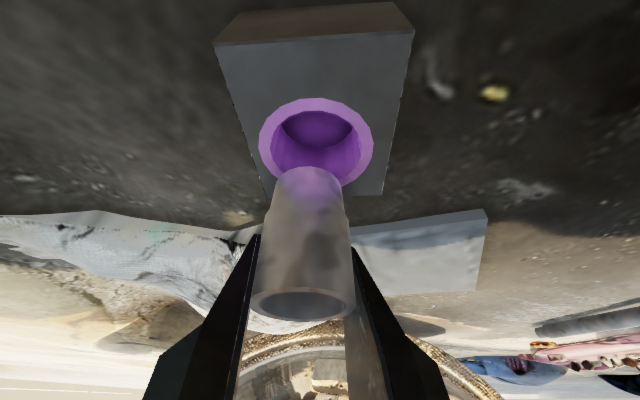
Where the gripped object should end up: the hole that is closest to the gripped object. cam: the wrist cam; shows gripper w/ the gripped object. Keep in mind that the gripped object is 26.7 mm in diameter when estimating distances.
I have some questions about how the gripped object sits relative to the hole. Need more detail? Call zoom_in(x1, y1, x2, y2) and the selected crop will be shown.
zoom_in(150, 30, 490, 370)
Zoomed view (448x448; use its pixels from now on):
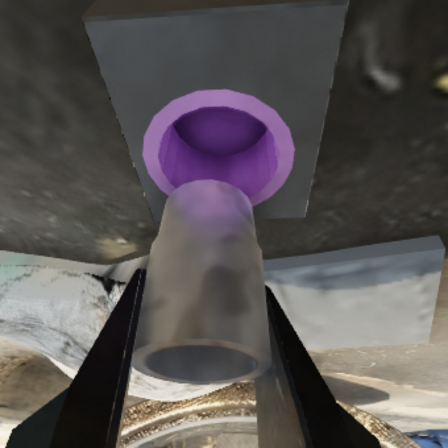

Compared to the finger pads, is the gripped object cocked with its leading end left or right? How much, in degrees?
Right, 1 degree

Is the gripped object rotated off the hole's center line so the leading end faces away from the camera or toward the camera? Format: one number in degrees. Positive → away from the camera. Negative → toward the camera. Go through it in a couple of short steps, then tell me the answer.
If it were straight, the gripped object would be seen about 48° from end-on
It's seen about 47° from end-on
Its rear end leans 48 - 47 = 1° toward the camera, so its leading end points away from the camera
Answer: +1

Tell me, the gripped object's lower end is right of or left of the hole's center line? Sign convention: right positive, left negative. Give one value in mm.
-1.8

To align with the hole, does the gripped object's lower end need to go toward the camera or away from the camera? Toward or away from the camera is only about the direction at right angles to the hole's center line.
Toward
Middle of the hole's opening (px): (218, 161)
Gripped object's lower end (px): (208, 212)
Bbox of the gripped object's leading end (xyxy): [165, 179, 252, 239]
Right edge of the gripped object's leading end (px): (252, 214)
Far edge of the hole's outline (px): (215, 203)
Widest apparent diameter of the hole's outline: 121 px
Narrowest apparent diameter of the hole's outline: 97 px
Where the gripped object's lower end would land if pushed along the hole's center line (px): (209, 195)
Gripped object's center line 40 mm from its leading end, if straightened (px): (198, 366)
